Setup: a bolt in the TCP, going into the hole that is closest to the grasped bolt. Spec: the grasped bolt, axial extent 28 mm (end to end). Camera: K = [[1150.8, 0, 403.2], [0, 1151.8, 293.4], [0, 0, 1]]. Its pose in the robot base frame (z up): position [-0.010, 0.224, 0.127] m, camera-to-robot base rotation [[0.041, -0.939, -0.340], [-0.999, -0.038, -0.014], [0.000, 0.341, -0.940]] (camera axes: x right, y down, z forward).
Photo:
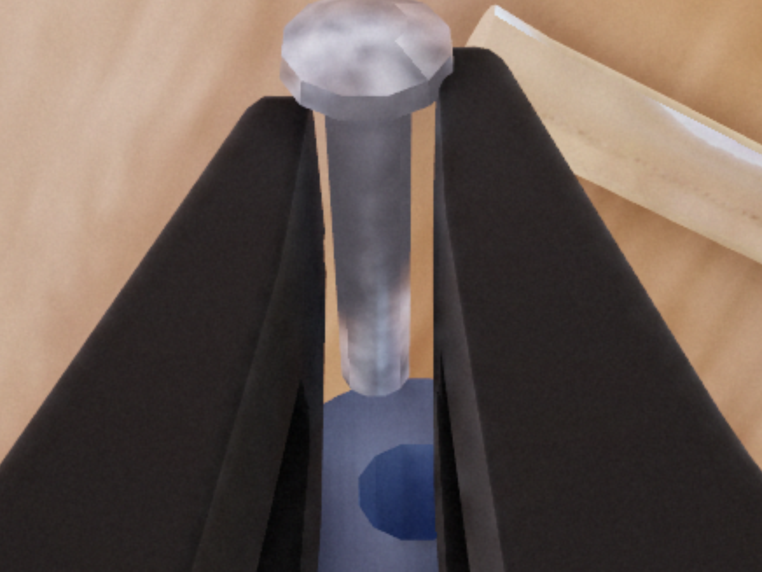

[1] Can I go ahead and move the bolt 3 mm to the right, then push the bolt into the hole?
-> No. Tilt the bolt's tail end 6° further from the camera, pivoting on its leading end. Then make that move, and slide it straight in.

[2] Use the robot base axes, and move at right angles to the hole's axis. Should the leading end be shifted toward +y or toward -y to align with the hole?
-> -y

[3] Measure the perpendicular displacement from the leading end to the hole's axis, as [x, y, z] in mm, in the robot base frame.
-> [0.1, -2.8, 0.1]

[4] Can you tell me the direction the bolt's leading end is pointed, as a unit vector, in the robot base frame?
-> [-0.87, -0.03, -0.50]

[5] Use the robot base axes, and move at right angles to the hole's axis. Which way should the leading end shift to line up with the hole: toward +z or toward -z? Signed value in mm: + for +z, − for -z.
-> 0
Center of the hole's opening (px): [416, 490]
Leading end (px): [375, 368]
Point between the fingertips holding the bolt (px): [375, 153]
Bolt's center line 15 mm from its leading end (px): [371, 208]
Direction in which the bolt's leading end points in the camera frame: [0.00, 0.65, 0.76]
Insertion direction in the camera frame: [0.00, 0.73, 0.69]
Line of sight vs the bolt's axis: 37°
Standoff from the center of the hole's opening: 13 mm
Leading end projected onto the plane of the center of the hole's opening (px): [379, 489]
